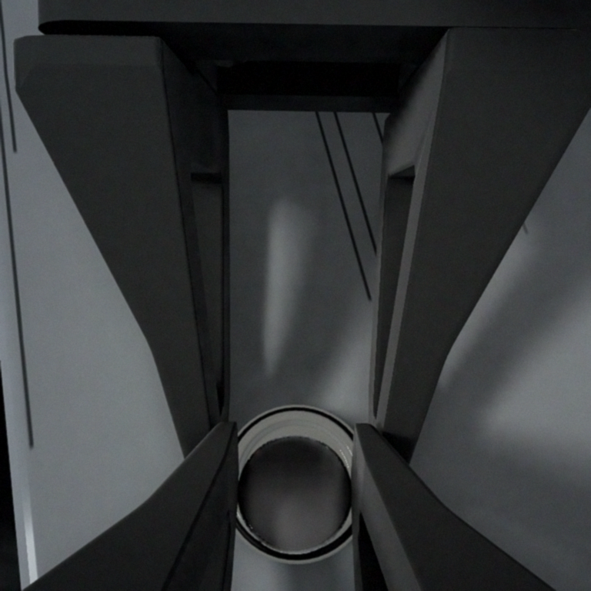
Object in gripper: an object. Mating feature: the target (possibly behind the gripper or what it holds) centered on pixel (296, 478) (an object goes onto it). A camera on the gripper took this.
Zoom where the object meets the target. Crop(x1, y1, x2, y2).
crop(180, 331, 440, 591)
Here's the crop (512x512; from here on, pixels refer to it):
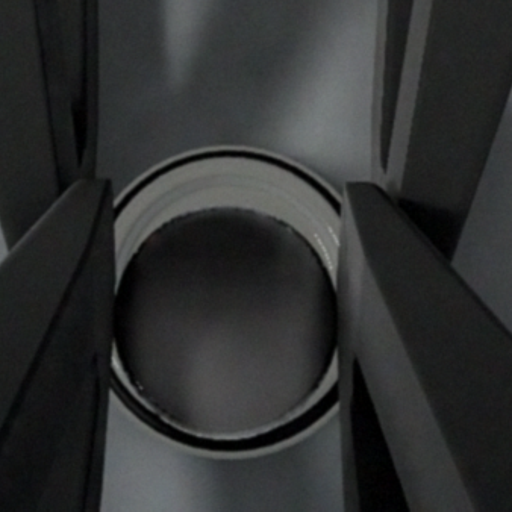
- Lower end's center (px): [225, 321]
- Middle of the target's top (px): [228, 291]
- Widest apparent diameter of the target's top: 281 px
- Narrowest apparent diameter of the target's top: 270 px
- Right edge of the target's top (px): [364, 291]
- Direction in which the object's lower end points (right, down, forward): [-0.01, 0.41, 0.91]

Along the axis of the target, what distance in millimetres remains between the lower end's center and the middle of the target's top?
Hard to tell from nearly end-on: roughly 0 to 6 mm. A side view would help.
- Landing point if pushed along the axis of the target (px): [226, 322]

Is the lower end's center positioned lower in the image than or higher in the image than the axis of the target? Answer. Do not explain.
Lower

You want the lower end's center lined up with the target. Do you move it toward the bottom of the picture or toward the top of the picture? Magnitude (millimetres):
Up, 3 mm

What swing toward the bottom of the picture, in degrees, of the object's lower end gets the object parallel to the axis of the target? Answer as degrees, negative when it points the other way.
-5

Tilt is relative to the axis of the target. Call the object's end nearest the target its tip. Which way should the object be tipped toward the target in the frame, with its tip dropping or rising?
rising
